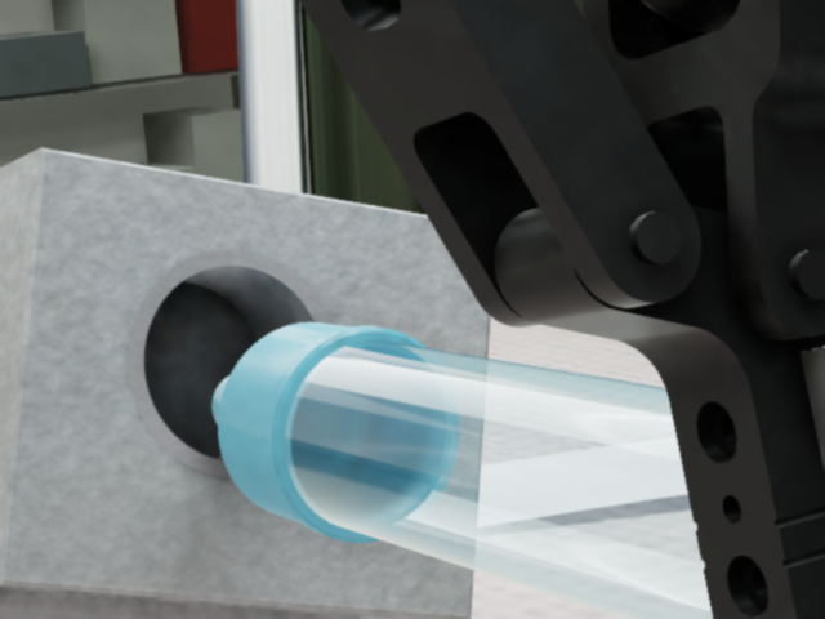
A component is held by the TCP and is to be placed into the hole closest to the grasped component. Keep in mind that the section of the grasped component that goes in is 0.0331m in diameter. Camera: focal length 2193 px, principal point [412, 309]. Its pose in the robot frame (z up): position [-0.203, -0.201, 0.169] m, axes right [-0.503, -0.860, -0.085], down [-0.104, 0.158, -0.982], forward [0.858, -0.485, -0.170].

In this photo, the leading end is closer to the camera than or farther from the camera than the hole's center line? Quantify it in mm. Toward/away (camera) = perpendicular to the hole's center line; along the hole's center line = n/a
2.3 mm closer
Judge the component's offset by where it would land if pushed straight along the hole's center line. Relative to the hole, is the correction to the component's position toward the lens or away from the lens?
Away from the lens
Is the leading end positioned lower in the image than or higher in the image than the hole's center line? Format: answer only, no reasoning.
lower
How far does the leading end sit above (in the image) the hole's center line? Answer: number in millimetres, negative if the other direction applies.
-7.3
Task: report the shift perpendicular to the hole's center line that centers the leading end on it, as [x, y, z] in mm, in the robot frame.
[1.5, -2.5, 7.1]
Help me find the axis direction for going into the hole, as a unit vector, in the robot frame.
[0.98, 0.00, -0.21]
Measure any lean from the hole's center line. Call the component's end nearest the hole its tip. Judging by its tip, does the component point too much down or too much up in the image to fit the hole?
up
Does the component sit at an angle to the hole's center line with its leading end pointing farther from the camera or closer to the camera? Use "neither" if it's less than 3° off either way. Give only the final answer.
neither
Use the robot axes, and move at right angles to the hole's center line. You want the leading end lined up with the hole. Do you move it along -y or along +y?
-y
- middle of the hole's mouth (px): [235, 363]
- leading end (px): [239, 403]
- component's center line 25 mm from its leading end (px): [304, 419]
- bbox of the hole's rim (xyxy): [144, 266, 324, 461]
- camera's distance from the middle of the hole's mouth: 39.7 cm
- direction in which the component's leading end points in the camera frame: [-0.51, -0.07, 0.86]
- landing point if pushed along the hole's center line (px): [231, 404]
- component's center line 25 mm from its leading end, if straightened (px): [299, 394]
